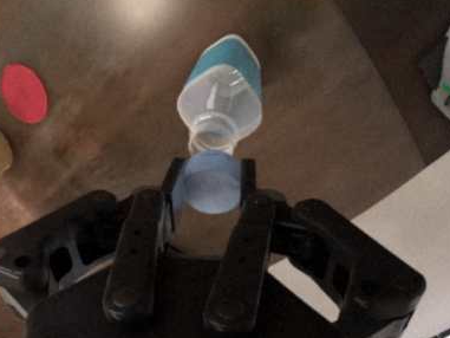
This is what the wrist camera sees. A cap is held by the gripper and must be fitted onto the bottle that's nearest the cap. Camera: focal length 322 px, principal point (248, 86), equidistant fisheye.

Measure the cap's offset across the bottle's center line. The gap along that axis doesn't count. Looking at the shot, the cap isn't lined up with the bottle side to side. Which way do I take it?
Left
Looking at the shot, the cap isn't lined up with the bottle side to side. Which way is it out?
Right
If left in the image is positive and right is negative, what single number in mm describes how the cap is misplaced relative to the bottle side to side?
-5 mm
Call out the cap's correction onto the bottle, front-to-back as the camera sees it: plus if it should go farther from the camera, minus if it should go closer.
+1 mm
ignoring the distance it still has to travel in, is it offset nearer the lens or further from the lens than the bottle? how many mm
nearer the lens, 1 mm
